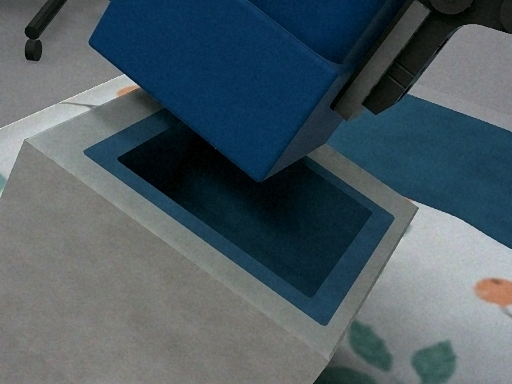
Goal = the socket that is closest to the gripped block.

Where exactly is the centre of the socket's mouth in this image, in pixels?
[256, 188]

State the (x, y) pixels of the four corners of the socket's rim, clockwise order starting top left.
[115, 158], [214, 102], [373, 212], [311, 299]

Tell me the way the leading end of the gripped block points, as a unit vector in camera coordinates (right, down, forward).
[-0.54, 0.75, 0.39]

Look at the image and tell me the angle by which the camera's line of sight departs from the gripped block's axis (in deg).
71°

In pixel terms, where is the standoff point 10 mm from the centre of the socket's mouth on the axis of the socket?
[272, 162]

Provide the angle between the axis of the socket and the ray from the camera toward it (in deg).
62°

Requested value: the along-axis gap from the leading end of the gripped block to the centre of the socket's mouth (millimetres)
11 mm

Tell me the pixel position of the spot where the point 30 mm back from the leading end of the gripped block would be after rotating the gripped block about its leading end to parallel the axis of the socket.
[260, 15]

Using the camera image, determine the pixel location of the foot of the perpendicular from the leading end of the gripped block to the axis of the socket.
[273, 160]

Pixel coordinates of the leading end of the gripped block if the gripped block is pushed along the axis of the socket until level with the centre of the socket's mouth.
[200, 127]

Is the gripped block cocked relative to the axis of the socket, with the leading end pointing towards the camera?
Yes

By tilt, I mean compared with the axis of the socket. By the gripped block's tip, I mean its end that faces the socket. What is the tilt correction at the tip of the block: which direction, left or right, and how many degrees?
Right, 5°

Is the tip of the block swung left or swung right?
It's swung left.

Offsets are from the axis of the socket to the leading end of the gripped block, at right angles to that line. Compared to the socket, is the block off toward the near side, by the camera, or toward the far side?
Toward the far side, 17 mm.

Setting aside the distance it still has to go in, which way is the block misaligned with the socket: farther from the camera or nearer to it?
Farther

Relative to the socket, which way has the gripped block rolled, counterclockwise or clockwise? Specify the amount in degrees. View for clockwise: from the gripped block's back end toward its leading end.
Clockwise, 3°

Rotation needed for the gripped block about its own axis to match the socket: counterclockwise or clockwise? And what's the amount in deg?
Counterclockwise, 3°

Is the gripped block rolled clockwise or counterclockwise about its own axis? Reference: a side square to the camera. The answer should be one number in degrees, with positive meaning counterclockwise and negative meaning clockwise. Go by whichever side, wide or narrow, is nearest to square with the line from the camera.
-15

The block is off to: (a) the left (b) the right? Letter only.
a
